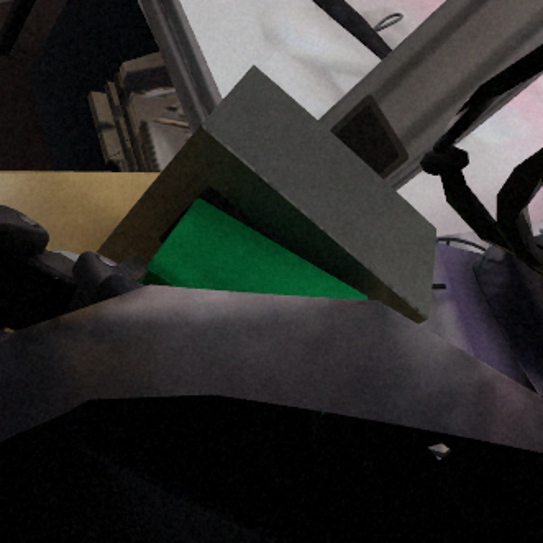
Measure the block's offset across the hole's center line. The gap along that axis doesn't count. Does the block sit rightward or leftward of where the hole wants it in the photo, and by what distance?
Rightward, 2.3 mm
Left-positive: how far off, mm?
-2.3 mm
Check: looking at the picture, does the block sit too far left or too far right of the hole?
Too far right
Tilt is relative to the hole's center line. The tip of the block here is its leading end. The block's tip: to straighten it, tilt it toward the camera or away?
Toward, by 2.5°.
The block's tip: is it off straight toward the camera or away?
Away, by 2.5°.
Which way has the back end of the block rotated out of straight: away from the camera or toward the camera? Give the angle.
Toward the camera, 2.5°
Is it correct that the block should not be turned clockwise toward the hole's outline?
No
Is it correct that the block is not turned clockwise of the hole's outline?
Yes
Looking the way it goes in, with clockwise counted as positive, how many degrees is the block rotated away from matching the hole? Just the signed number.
-12.5
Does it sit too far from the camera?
No.
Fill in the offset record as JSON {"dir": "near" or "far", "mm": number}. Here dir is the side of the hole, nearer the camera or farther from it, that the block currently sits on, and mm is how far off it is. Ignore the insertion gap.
{"dir": "near", "mm": 2.2}
